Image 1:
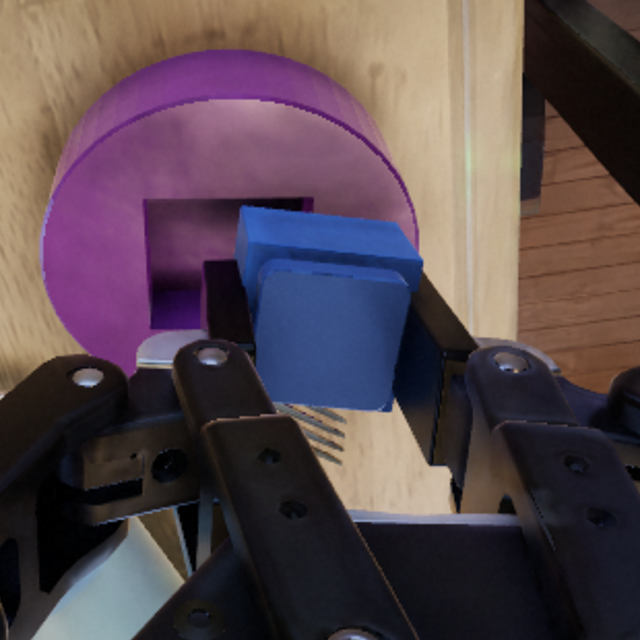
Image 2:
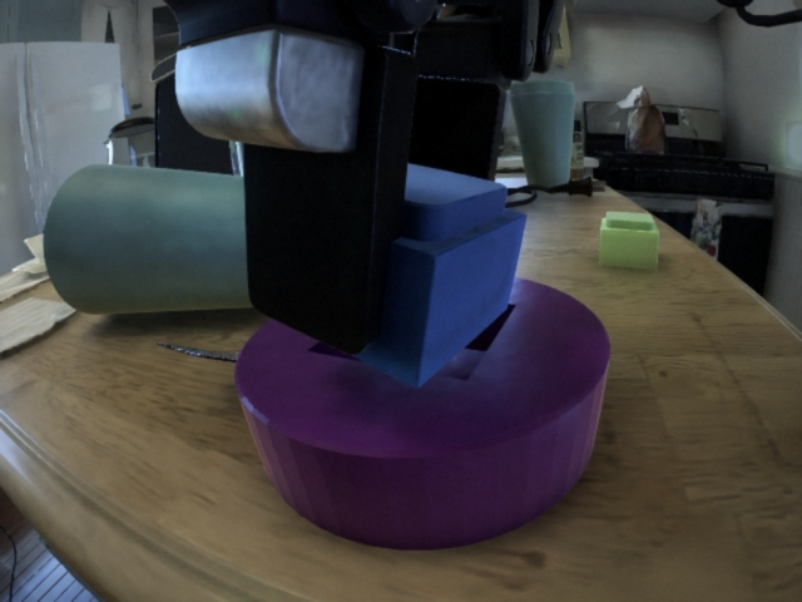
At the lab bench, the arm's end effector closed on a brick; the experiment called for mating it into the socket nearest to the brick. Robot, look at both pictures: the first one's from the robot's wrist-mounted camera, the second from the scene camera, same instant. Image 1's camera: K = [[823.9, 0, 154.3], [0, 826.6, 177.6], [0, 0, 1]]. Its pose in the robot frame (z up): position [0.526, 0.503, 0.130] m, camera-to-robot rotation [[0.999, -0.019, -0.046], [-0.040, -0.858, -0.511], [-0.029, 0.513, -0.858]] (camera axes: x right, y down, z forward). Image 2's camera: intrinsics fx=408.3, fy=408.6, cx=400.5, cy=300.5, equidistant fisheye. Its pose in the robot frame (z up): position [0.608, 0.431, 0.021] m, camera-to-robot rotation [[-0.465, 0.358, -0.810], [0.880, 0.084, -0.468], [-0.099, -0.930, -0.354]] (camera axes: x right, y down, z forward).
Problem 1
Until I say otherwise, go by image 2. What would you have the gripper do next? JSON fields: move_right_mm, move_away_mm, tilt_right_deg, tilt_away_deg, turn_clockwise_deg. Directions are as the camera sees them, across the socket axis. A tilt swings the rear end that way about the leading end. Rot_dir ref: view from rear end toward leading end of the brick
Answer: {"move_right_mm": 4.9, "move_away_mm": 15.5, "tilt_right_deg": -11, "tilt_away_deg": 7, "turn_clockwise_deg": -8}
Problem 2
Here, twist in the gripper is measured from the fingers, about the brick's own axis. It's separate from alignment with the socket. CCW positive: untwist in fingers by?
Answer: +5.3°
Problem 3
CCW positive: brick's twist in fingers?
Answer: -5.3°
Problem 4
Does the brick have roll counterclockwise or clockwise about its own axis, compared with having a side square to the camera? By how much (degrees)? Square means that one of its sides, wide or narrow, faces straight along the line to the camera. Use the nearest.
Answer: 33.9° clockwise
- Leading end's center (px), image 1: (307, 285)
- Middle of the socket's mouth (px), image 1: (227, 267)
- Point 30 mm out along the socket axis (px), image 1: (234, 362)
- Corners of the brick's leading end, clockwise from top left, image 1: (240, 205), (397, 220), (369, 361), (221, 347)
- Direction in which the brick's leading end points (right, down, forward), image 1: [0.02, -0.31, 0.95]
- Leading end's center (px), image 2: (392, 308)
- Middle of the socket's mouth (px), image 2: (419, 326)
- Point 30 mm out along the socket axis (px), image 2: (406, 192)
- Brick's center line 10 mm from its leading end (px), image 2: (397, 257)
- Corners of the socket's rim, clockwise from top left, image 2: (306, 350), (388, 293), (516, 304), (468, 380)
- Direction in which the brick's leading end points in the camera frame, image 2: [-0.09, 0.88, 0.46]
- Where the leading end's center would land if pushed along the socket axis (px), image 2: (398, 362)
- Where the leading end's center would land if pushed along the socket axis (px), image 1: (300, 253)
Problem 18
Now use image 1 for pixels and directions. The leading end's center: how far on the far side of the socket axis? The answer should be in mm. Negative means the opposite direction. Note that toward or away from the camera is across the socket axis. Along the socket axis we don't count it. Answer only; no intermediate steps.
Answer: -1.1
